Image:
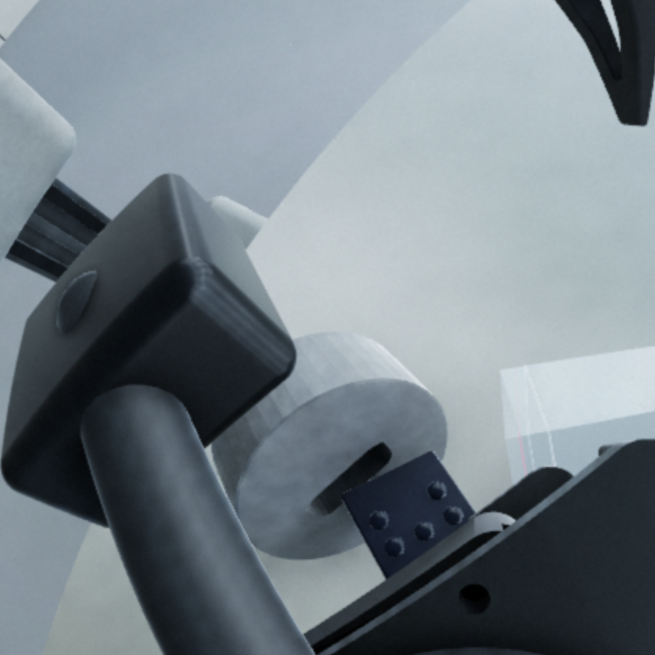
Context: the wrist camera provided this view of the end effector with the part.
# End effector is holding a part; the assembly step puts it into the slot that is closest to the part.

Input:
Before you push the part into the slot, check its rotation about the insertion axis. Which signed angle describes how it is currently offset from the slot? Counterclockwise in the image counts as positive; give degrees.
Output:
-21°

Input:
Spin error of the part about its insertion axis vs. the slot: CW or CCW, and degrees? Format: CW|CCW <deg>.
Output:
CW 21

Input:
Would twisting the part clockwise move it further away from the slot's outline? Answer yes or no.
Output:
Yes

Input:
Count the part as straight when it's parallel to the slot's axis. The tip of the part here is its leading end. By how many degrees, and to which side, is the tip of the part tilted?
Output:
5° to the right

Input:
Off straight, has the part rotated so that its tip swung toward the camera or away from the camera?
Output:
Toward the camera

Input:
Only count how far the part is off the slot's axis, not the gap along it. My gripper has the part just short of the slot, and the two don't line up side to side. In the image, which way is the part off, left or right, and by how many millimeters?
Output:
Right, 12.6 mm
